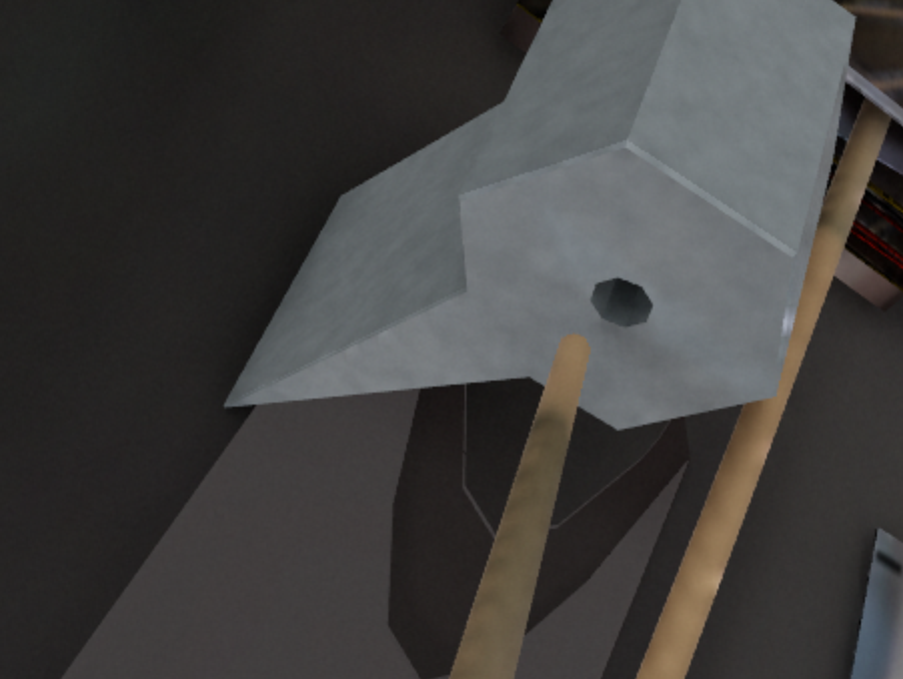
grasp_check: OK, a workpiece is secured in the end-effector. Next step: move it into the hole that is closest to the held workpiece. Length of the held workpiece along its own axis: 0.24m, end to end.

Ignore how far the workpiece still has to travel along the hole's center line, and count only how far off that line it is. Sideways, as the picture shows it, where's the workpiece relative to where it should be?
Too far left

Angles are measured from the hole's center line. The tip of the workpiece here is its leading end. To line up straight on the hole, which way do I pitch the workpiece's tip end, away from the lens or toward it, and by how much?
Toward the lens, 13°

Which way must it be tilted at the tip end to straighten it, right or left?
right

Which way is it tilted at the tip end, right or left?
left
